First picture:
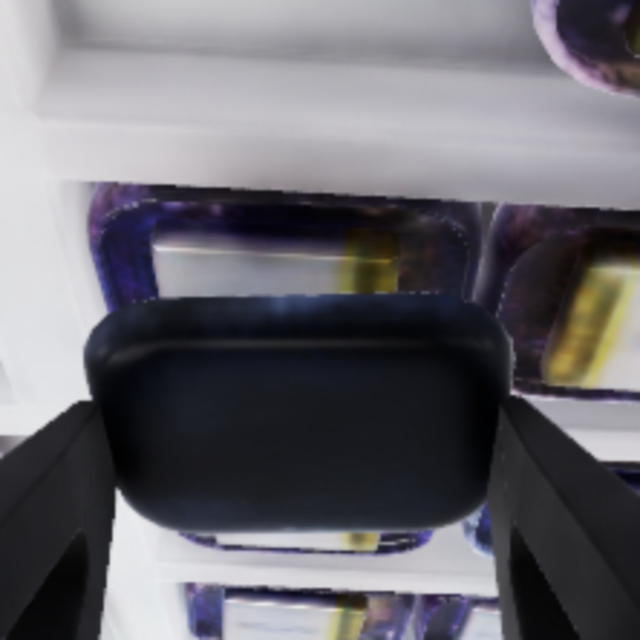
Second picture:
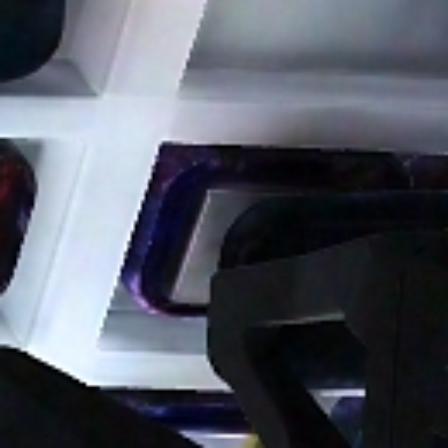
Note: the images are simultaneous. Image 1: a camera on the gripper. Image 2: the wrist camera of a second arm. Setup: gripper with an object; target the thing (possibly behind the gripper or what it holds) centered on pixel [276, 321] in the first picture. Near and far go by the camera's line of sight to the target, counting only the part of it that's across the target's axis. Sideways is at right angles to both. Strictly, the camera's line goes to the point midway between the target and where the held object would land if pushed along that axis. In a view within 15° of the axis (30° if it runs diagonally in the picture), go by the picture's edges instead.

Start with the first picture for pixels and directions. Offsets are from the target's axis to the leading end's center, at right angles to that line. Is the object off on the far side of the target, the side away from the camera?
No
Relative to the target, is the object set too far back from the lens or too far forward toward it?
Too far forward toward the lens, 3 mm.
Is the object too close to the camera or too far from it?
Too close
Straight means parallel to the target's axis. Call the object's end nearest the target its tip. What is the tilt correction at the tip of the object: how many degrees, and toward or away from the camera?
11° toward the camera
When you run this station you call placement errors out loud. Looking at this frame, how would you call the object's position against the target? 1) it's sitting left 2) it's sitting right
2
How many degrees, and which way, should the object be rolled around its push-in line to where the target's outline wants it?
4° clockwise.
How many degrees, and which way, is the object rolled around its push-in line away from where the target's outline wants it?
4° counterclockwise.
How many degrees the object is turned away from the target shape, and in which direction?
4° counterclockwise
